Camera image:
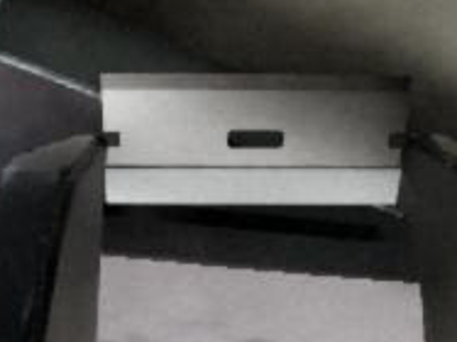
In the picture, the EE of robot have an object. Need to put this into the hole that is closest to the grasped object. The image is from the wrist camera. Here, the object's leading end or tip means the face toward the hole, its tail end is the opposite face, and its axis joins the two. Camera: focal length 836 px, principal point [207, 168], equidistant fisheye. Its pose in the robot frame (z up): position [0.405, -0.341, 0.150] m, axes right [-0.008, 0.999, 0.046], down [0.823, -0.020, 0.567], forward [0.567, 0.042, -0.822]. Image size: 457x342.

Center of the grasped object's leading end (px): [252, 203]
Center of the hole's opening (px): [245, 221]
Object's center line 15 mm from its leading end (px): [257, 105]
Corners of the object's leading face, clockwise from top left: [107, 200], [393, 201], [395, 206], [107, 205]
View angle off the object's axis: 55°
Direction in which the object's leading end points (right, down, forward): [-0.01, 0.84, 0.55]
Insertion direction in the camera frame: [-0.18, 0.81, 0.55]
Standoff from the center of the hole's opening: 7.1 mm
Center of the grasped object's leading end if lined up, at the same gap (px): [256, 181]
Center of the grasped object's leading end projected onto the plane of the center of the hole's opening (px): [241, 243]
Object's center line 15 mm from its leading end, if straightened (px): [277, 108]
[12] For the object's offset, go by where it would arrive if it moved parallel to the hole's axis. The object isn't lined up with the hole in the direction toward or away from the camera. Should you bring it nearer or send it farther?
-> Farther
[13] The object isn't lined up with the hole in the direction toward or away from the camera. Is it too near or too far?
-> Too near
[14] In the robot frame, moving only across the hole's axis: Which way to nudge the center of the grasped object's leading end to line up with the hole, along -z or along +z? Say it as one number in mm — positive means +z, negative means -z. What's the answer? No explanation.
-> -5.3
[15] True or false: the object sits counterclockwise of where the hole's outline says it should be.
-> False.
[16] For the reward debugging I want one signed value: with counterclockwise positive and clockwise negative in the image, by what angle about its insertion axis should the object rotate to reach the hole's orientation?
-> 3°
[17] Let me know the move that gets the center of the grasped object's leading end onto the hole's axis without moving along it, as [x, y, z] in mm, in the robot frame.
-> [0.2, 1.0, -5.3]
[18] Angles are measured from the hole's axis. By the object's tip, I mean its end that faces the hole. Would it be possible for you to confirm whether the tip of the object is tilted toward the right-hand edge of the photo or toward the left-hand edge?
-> It is tilted toward the right-hand edge.
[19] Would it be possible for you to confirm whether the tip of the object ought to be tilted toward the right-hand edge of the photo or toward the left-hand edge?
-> It ought to be tilted toward the left-hand edge.
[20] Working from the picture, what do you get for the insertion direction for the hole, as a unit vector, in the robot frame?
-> [0.99, -0.17, 0.00]
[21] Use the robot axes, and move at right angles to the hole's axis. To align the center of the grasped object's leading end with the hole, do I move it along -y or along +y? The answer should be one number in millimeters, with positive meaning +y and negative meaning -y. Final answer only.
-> 1.0
